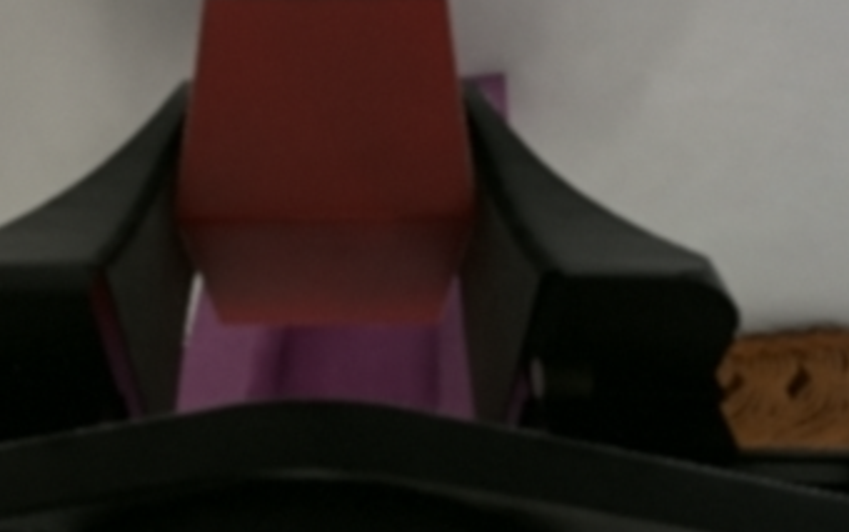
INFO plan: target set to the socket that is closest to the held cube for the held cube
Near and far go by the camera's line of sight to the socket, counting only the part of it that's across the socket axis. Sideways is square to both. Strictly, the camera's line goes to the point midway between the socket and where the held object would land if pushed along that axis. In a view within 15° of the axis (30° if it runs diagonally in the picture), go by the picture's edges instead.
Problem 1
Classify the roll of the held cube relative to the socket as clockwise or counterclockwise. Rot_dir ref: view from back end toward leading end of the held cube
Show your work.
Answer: Across its leading end, its midline runs from (226, 223) to (432, 221)
Matched to the socket, that would run from (227, 214) to (432, 230)
So it's rolled about 5° counterclockwise
=> Counterclockwise

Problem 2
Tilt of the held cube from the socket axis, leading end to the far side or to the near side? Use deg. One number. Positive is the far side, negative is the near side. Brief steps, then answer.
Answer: Leading end at (328, 222)
30 mm back along its center line: (326, 149)
If it were straight, that would be at (291, 137)
The difference has a component of 22.1 px to the near side
At about 3.84 px/mm, that's 22.1 / 3.84 = 5.8 mm
Its back end leans asin(5.8 / 30) = 11° that way, so its leading end points to the far side
=> 11

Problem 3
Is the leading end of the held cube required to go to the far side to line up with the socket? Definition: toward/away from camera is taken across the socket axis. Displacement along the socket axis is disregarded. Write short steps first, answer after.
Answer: Leading end at (328, 222), socket at (346, 315)
Gap along the axis ≈ 33.3 mm
Pushed straight in, it lands at (360, 293)
Its miss has a component of 13.8 px to the far side
Scale that way ≈ 3.46 px/mm
Offset = 13.8 / 3.46 = 4.0 mm
=> No
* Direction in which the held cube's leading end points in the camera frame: [0.02, 0.55, 0.84]
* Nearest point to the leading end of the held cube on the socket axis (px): (312, 246)
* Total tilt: 15°
